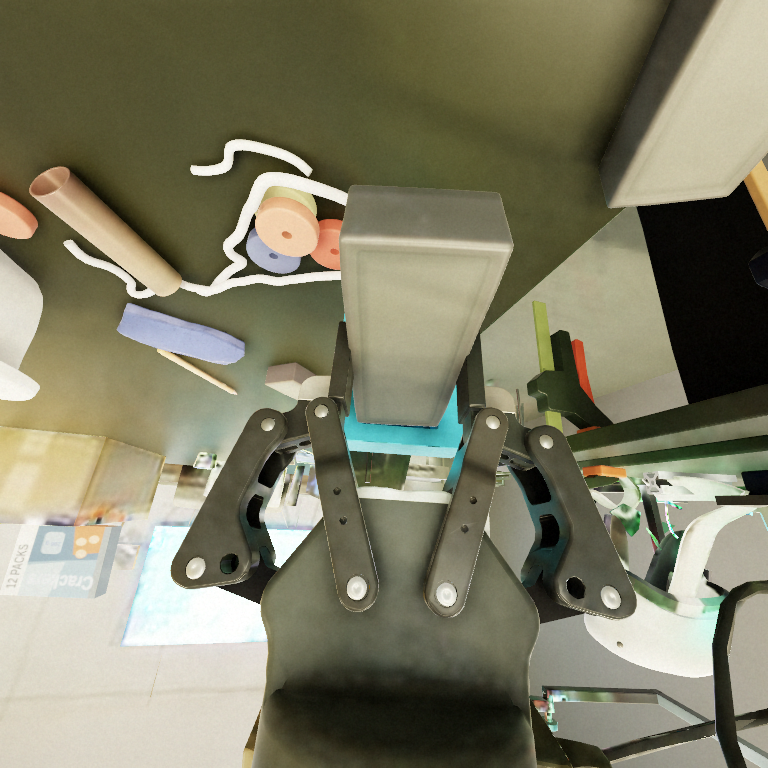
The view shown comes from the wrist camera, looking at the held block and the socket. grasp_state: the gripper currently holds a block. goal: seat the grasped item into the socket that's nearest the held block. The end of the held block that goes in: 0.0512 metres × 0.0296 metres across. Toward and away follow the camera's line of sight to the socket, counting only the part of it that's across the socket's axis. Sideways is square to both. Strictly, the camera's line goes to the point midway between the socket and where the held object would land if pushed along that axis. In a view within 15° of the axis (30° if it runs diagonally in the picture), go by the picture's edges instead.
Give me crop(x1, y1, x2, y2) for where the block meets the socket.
crop(250, 150, 560, 460)
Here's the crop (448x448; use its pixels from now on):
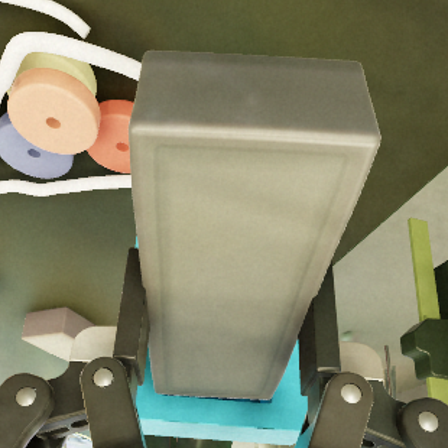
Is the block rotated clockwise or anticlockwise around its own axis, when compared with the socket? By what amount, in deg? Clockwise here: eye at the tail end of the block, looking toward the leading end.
0°
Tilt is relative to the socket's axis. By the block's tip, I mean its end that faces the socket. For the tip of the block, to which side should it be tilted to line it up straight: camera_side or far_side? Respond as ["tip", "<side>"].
["tip", "far_side"]
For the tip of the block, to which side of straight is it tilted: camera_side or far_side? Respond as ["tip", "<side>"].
["tip", "camera_side"]
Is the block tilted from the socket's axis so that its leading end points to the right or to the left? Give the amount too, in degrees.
8° right
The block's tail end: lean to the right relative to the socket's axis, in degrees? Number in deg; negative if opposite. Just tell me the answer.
-8
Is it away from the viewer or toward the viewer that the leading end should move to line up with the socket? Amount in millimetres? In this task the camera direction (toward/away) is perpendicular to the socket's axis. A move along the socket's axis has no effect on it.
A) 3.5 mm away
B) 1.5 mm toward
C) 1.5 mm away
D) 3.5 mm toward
A
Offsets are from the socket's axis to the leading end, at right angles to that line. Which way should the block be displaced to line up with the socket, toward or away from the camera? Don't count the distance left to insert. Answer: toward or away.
away
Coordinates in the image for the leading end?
(213, 368)
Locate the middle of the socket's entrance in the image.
(216, 366)
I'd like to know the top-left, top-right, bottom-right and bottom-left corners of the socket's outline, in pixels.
(162, 330), (272, 340), (272, 404), (156, 394)
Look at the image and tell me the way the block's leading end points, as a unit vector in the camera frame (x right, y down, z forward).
[-0.03, 0.52, 0.85]
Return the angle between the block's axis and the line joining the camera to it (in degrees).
28
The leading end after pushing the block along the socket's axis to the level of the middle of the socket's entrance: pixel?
(211, 372)
